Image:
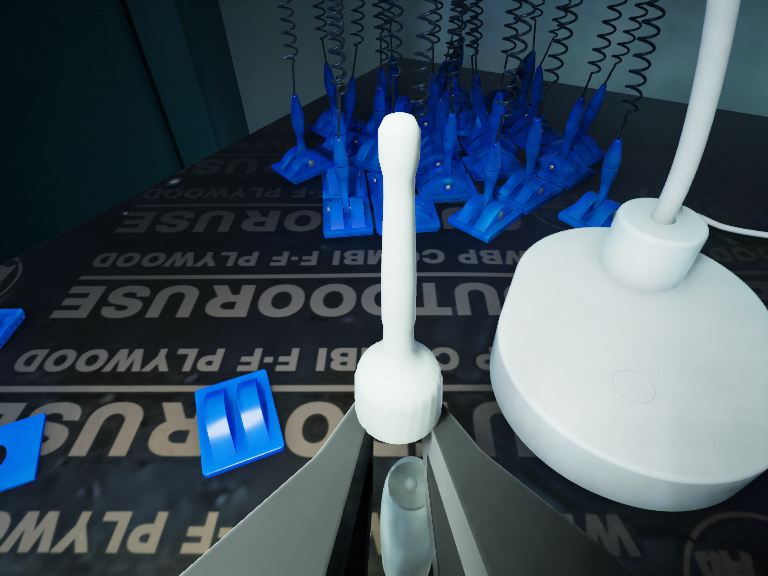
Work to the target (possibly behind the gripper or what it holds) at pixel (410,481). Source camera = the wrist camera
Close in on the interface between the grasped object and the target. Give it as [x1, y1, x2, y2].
[240, 256, 560, 576]
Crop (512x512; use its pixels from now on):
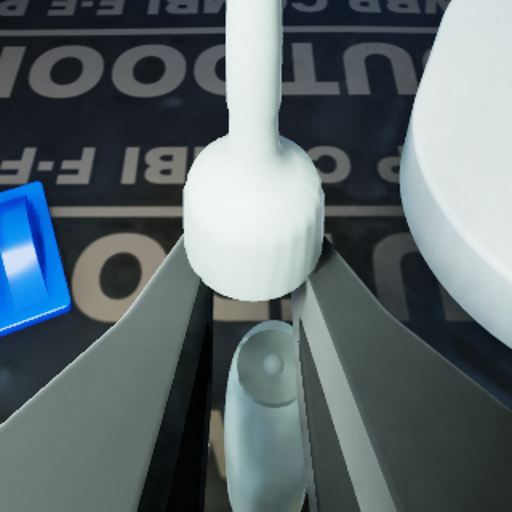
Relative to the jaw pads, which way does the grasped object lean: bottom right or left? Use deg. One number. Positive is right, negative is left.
0
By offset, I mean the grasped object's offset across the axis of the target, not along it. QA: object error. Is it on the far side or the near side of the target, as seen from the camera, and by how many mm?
Near side, 5 mm
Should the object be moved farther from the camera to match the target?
Yes
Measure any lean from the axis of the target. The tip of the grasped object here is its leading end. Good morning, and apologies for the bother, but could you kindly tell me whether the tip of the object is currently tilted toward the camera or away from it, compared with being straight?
Toward
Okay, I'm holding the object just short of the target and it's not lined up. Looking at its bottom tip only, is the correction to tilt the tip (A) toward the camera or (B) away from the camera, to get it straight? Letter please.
B
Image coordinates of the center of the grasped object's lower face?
[253, 238]
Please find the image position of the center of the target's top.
[273, 360]
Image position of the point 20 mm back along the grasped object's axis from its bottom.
[253, 136]
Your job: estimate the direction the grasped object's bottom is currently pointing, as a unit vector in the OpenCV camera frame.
[0.02, 0.75, 0.66]
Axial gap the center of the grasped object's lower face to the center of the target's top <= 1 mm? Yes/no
No
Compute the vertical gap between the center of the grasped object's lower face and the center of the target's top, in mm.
48
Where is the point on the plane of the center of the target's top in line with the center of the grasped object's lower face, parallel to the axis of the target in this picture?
[252, 385]
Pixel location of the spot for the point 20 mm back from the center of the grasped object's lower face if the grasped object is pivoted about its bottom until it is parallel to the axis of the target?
[253, 140]
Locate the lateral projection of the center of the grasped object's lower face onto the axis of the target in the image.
[282, 209]
